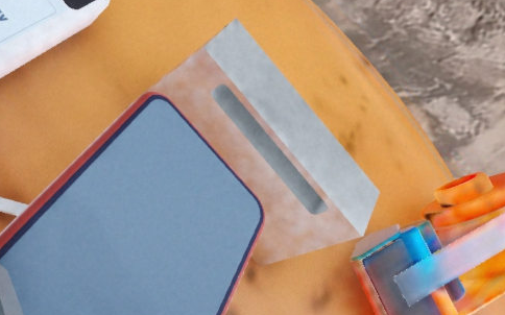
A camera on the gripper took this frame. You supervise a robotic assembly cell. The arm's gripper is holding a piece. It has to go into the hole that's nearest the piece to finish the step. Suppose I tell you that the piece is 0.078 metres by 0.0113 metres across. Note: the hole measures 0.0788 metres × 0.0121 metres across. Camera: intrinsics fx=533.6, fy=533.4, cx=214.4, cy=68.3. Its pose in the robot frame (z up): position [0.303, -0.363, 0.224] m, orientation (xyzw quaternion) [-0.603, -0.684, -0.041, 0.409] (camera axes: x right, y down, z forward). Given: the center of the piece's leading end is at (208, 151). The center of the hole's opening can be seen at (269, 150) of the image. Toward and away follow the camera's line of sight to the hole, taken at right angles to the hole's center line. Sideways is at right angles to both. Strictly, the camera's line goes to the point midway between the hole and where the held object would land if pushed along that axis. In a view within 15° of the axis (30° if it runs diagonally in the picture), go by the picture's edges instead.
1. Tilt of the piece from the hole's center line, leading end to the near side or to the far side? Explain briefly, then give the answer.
Leading end at (208, 151)
50 mm back along its center line: (155, 228)
If it were straight, that would be at (144, 229)
The difference has a component of 7.2 px to the near side
At about 1.47 px/mm, that's 7.2 / 1.47 = 4.9 mm
Its back end leans asin(4.9 / 50) = 6° that way, so its leading end points to the far side
Final answer: far side

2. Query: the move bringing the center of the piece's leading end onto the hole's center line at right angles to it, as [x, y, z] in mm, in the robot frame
[13.8, 15.8, 6.6]

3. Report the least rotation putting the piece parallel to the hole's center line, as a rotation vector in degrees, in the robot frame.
[4, 5, -2]

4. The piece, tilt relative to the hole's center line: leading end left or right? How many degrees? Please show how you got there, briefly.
Leading end at (208, 151)
50 mm back along its center line: (155, 228)
If it were straight, that would be at (144, 229)
The difference has a component of 9.4 px right
At about 2.7 px/mm, that's 9.4 / 2.7 = 3.5 mm
Its back end leans asin(3.5 / 50) = 4° that way, so its leading end points left
Final answer: left, 4 degrees

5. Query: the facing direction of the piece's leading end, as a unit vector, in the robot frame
[-0.77, 0.63, -0.12]

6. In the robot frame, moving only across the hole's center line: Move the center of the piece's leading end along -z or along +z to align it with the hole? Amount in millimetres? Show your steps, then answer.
Move right ≈ 21.9 mm, along [0.63, 0.72, 0.31]
Move to the far side ≈ 0.2 mm, along [0.20, 0.23, -0.95]
z: 21.9 × 0.31 + 0.2 × -0.95 = 6.6 mm
Final answer: +z, 6.6 mm

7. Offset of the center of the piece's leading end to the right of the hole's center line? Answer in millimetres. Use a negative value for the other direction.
-21.9

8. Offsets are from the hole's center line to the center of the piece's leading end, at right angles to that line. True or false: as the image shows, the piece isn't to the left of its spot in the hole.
False

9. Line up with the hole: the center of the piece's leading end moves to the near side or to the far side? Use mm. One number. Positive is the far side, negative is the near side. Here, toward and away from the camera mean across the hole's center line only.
+0.2

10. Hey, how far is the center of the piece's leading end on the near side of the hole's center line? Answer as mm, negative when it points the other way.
+0.2

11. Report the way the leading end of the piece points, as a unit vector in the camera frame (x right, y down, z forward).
[0.38, -0.44, 0.81]

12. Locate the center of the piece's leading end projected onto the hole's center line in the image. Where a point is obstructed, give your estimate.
(247, 182)

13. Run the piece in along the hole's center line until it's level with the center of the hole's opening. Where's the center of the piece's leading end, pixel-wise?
(232, 122)
